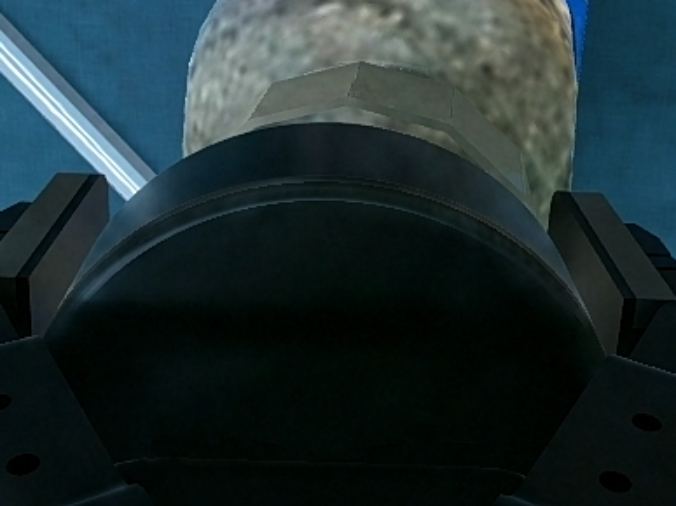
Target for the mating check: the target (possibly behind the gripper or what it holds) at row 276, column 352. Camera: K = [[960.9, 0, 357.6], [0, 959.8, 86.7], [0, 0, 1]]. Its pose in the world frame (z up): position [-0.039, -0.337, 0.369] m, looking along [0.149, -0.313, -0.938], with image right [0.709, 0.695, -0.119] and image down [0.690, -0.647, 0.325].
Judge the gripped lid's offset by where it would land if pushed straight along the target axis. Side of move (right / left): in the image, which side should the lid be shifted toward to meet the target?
Right

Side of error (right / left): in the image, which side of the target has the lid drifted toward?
Left

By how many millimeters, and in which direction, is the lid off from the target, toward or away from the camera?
2.4 mm toward the camera

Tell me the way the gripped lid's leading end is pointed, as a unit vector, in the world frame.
[-0.07, -0.12, -0.99]

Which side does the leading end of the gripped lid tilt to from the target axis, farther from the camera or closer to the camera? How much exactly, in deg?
Farther, 4°

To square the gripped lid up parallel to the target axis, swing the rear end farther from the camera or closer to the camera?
Farther

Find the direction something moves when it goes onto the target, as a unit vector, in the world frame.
[0.00, 0.00, -1.00]

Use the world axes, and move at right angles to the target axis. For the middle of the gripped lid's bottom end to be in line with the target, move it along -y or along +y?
-y

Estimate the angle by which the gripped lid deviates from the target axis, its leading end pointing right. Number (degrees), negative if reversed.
-7

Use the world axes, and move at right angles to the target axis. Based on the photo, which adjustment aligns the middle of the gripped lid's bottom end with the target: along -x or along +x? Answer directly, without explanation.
+x

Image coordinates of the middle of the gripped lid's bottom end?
(325, 359)

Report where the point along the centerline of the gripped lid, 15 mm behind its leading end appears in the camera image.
(323, 433)

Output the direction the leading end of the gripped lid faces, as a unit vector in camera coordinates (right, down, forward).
[-0.02, -0.29, 0.96]

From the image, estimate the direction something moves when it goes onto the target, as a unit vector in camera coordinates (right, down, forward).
[0.12, -0.33, 0.94]

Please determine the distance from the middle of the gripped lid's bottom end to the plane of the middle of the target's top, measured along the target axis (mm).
25.3 mm

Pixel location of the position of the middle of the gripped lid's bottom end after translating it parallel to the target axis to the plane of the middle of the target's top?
(350, 261)

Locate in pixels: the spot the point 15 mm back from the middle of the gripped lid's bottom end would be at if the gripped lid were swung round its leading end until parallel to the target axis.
(305, 437)
